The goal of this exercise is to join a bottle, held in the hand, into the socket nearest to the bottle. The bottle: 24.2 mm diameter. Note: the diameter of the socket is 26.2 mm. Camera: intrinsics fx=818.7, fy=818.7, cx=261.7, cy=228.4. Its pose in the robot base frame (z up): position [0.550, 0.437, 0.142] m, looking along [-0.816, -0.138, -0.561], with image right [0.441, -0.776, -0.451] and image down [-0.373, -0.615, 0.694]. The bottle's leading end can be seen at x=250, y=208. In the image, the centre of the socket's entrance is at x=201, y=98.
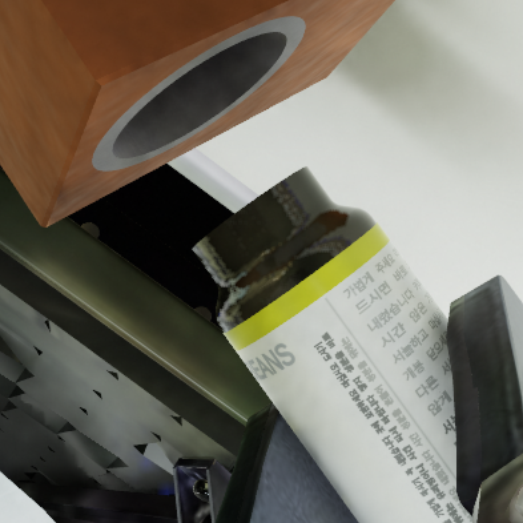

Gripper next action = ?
Tilt the bottle's back end 2° toward the camera, pivoting on its leading end. Shift the bottle 2.8 mm right and 2.8 mm toward the camera. Then push it straight in.

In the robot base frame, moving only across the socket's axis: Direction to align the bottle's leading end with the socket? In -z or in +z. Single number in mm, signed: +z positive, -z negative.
-0.5

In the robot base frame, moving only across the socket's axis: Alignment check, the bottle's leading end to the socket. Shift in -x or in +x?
+x

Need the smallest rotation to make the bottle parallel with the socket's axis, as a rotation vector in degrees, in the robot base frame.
[-3, 0, 1]

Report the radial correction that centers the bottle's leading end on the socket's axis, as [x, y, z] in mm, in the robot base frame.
[3.9, -0.2, -0.5]
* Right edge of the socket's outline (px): x=286, y=39
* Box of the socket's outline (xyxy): [112, 32, 286, 158]
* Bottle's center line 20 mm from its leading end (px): x=341, y=335
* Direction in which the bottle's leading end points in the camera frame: [-0.59, -0.81, 0.03]
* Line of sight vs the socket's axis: 76°
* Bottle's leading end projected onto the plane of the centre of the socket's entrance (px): x=186, y=114
